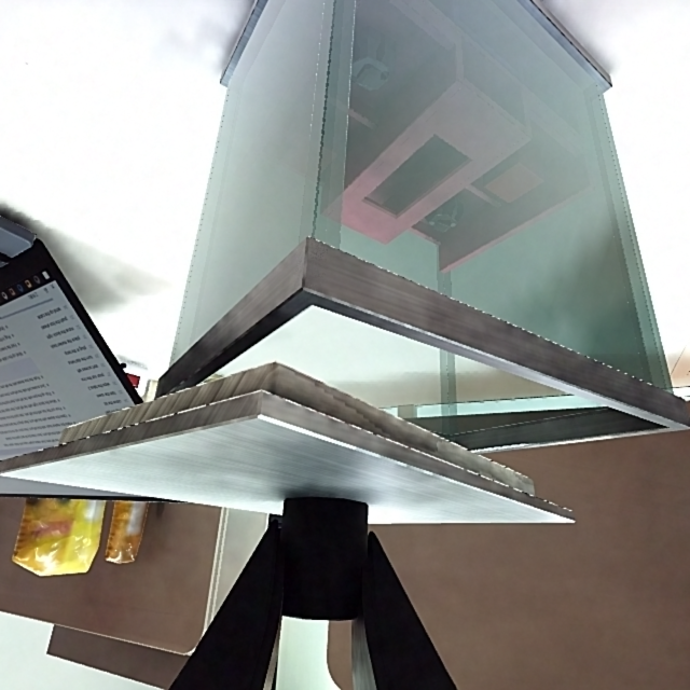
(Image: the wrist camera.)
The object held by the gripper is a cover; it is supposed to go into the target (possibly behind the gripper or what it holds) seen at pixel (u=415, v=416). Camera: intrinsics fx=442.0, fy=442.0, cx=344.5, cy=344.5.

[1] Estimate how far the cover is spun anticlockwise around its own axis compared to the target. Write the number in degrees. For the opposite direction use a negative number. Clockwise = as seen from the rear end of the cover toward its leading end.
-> -16.1
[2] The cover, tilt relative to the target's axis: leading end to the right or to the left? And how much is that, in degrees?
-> 0.3 degrees left
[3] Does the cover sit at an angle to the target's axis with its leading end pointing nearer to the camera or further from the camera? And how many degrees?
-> 3.8 degrees further
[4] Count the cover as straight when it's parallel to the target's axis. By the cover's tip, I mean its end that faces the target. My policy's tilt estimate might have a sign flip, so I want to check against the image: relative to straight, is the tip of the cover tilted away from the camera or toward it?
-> The tip is tilted away from the camera.
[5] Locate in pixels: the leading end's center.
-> [328, 455]
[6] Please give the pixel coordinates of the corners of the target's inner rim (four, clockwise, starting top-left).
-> [169, 405], [315, 306], [668, 428], [449, 454]
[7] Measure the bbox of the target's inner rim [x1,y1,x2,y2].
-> [169, 306, 668, 454]
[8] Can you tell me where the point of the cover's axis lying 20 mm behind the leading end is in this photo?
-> [323, 540]
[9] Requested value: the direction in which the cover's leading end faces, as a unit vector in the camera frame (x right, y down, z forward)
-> [0.05, -0.90, 0.43]
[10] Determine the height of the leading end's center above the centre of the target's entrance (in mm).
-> 11
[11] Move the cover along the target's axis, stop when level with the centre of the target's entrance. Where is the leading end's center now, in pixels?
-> [331, 411]
